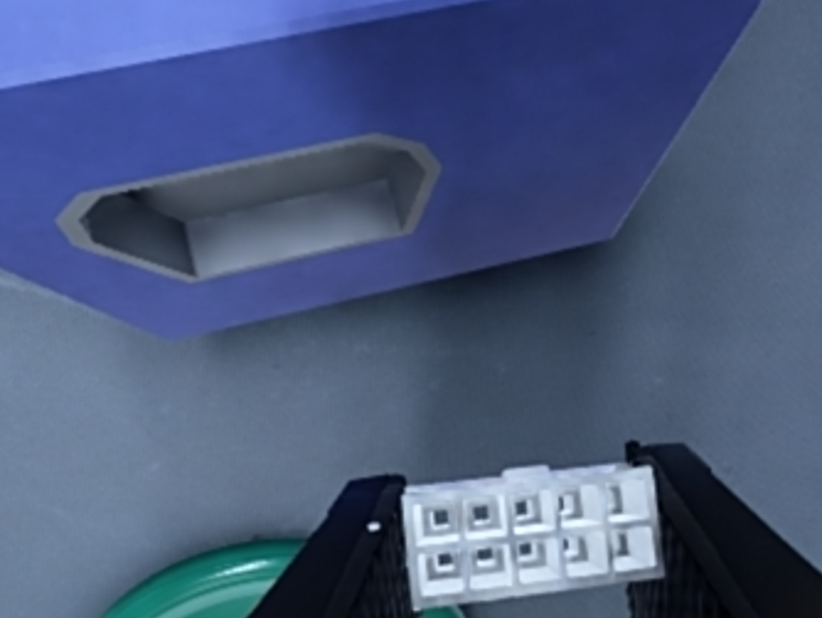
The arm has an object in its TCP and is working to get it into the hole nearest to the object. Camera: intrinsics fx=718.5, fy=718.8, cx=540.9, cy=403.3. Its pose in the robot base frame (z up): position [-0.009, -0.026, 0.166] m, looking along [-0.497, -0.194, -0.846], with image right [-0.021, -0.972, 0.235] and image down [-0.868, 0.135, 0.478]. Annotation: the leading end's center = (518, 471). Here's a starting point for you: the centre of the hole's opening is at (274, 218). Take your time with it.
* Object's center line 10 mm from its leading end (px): (528, 568)
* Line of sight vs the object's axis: 89°
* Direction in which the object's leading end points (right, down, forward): [-0.11, -0.99, 0.11]

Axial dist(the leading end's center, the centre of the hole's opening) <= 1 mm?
No
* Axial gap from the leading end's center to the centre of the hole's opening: 32.2 mm
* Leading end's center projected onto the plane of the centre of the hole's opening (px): (440, 178)

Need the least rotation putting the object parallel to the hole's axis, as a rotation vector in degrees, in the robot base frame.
[5, -1, 7]

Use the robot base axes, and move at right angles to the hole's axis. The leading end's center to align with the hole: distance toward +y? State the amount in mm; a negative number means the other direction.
17.7

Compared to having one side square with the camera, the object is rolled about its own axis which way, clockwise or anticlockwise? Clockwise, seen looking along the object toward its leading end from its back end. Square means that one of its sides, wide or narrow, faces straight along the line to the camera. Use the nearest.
Clockwise

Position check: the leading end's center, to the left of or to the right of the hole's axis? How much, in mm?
Right, 17.9 mm

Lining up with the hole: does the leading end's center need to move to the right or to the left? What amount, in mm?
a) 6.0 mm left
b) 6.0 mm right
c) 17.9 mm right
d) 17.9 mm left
d

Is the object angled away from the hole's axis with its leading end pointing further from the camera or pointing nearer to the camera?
Further

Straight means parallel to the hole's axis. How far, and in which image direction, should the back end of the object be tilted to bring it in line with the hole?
9° to the right

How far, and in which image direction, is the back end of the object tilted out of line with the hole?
9° to the left
